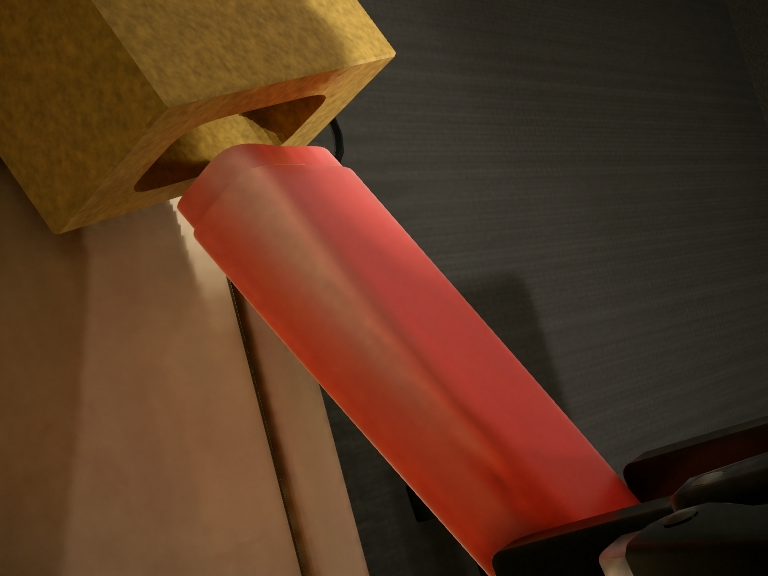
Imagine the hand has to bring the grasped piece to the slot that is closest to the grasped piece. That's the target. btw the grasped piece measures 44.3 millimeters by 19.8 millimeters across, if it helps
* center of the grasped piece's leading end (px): [256, 177]
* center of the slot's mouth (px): [234, 141]
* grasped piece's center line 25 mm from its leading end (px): [338, 272]
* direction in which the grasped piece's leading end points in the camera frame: [-0.64, -0.73, 0.24]
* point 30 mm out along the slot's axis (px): [324, 267]
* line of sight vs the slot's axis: 74°
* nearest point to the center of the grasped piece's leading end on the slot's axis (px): [257, 173]
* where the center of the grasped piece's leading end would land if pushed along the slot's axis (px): [233, 146]
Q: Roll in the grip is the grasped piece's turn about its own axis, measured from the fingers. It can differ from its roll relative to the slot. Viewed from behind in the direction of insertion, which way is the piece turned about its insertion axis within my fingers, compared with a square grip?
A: Clockwise
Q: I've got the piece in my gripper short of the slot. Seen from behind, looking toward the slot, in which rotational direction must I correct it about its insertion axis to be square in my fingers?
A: Counter-clockwise
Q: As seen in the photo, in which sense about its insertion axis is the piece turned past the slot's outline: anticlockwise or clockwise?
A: clockwise
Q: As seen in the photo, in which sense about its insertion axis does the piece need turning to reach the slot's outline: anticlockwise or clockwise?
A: anticlockwise
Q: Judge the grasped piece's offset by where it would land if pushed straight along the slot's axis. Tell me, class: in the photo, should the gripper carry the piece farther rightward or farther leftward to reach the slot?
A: It should carry it farther rightward.
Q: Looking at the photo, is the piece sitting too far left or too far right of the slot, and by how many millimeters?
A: Too far left, 1 mm
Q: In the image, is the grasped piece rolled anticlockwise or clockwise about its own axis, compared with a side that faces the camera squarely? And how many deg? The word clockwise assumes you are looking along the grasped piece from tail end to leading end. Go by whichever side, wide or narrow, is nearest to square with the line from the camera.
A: anticlockwise, 23°
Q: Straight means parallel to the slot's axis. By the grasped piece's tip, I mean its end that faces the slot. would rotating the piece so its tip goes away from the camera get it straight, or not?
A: no
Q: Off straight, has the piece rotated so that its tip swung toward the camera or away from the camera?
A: Away from the camera
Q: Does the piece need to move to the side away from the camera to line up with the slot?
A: No
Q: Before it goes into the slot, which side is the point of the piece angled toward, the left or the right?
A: It's angled toward the left.
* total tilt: 9°
